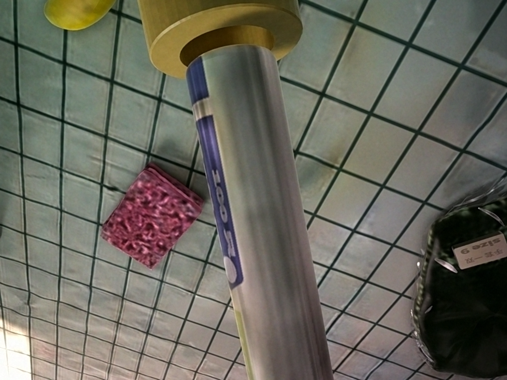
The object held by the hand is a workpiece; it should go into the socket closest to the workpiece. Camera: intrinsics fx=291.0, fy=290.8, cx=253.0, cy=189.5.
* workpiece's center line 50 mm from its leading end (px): [252, 179]
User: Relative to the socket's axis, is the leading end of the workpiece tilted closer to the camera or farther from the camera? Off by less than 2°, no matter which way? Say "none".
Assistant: none
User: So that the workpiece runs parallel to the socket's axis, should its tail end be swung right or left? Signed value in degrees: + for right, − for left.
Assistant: 0
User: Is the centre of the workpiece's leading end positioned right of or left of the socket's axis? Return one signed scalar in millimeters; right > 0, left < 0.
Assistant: 0
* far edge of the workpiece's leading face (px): [232, 76]
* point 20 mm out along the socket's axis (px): [236, 96]
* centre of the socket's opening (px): [228, 51]
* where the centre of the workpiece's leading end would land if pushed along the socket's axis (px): [225, 42]
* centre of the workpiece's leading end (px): [229, 62]
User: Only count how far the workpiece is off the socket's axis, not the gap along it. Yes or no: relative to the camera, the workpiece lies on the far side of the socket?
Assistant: No
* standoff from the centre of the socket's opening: 8 mm
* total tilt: 1°
